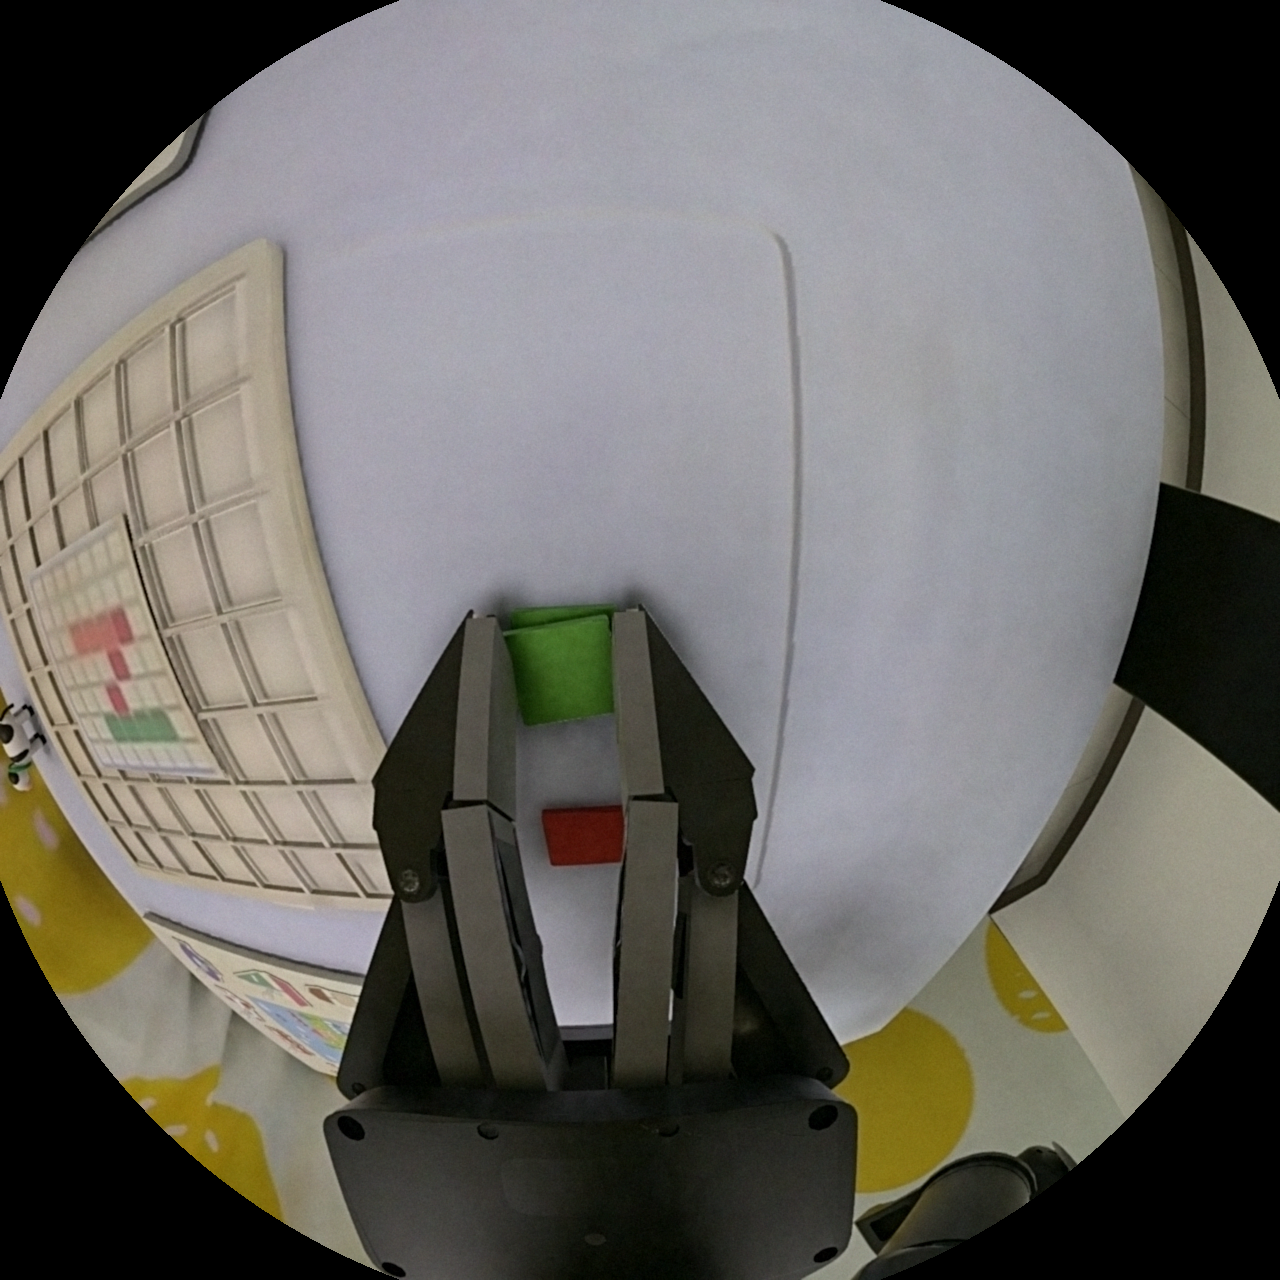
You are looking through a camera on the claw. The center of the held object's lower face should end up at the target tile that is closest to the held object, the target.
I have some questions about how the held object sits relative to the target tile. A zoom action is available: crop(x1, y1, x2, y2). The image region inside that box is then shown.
crop(450, 560, 670, 780)
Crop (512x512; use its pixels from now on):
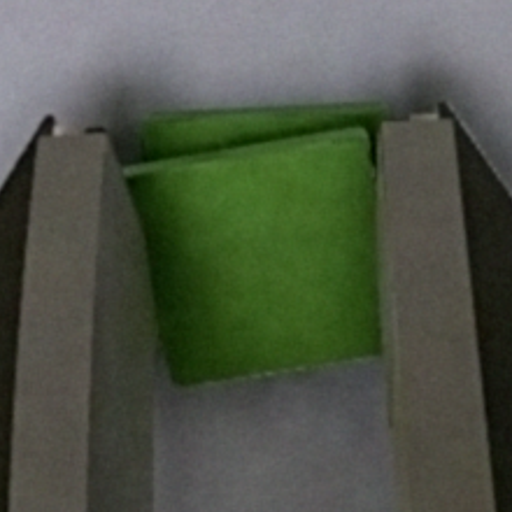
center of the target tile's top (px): (271, 229)
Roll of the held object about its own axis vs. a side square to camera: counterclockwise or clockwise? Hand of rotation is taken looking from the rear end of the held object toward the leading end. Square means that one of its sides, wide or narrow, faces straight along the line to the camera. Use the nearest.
counterclockwise
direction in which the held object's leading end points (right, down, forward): [-0.11, -0.43, 0.90]
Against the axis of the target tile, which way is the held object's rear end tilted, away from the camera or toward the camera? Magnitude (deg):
away, 1.9°
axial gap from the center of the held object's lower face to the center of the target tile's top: 0.3 cm
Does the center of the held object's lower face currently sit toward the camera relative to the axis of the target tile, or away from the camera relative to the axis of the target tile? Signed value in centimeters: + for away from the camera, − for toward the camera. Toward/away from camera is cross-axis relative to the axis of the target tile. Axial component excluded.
0.2
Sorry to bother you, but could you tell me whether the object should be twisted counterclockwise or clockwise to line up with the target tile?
Clockwise
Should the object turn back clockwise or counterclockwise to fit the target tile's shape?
clockwise
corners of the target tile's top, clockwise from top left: (137, 120), (390, 108), (395, 327), (164, 339)
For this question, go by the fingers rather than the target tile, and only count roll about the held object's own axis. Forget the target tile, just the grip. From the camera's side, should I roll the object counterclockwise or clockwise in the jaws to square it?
clockwise
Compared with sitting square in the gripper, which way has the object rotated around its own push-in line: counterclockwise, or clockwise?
It has rotated counterclockwise, by 7.6 degrees.
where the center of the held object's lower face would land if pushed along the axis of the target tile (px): (265, 246)
